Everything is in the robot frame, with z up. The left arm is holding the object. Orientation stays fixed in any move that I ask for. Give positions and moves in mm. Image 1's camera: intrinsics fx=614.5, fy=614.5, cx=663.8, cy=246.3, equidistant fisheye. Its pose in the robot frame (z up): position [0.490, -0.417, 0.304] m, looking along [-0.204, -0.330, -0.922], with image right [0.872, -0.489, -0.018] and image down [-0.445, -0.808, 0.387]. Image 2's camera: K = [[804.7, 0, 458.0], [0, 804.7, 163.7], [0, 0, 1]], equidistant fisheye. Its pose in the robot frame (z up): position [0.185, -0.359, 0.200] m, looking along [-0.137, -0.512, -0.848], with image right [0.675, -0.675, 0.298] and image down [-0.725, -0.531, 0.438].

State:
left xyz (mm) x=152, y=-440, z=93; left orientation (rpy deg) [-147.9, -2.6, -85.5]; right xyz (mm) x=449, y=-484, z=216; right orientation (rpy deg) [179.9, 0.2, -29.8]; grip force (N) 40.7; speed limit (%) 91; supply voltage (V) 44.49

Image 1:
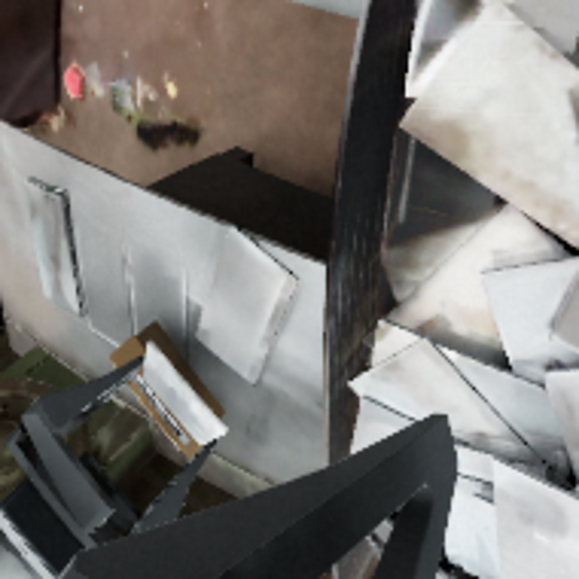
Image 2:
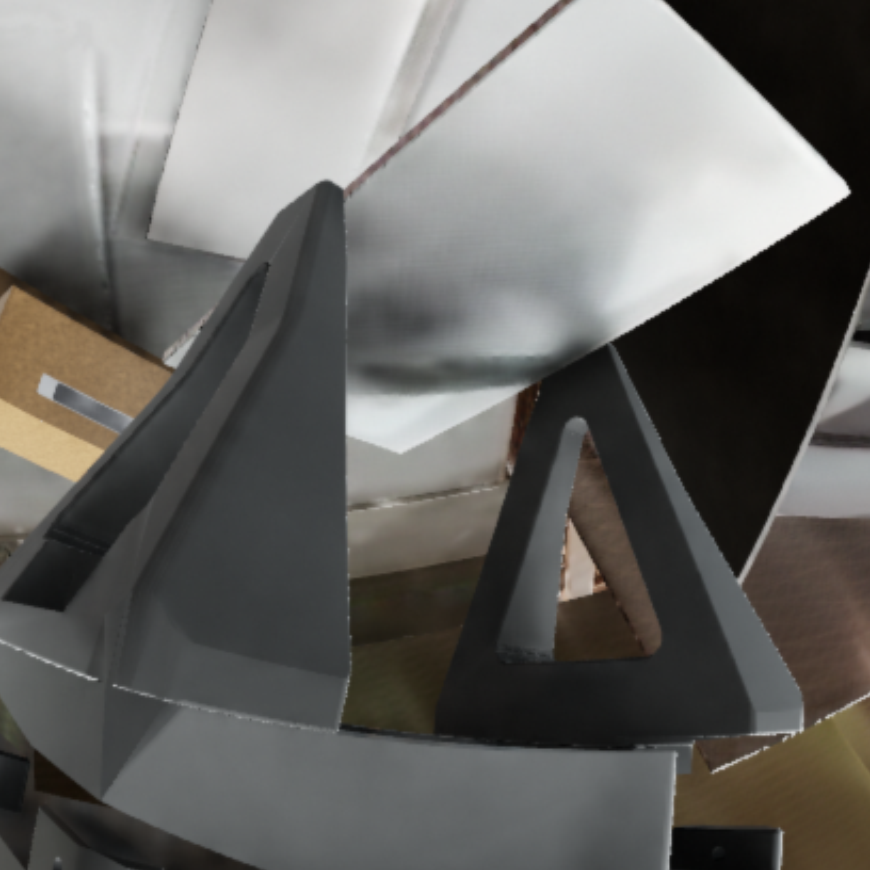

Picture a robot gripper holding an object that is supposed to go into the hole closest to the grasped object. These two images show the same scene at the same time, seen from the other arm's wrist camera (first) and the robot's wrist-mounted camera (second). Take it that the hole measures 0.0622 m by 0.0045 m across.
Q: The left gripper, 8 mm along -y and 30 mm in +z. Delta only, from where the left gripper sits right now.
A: x=0, y=-8, z=30
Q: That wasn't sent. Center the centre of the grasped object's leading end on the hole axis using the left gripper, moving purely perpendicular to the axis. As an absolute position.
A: x=150, y=-431, z=98
